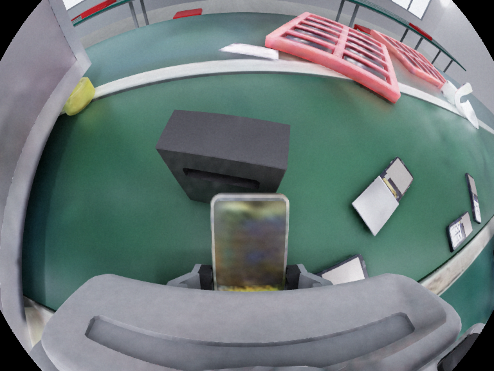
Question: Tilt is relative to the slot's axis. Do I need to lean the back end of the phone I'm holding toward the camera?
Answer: Yes.
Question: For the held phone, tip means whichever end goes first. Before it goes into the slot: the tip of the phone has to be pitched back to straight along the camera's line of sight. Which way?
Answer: Away from the lens
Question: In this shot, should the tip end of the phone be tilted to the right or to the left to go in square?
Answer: It should be tilted to the right.
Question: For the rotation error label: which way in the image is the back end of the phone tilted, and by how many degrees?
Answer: Right, 12.6°
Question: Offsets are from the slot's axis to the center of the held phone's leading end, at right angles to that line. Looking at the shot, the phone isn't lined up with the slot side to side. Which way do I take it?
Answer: Left
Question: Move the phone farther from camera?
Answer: Yes
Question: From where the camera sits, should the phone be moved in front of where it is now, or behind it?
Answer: behind
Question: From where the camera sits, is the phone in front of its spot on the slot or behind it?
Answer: in front
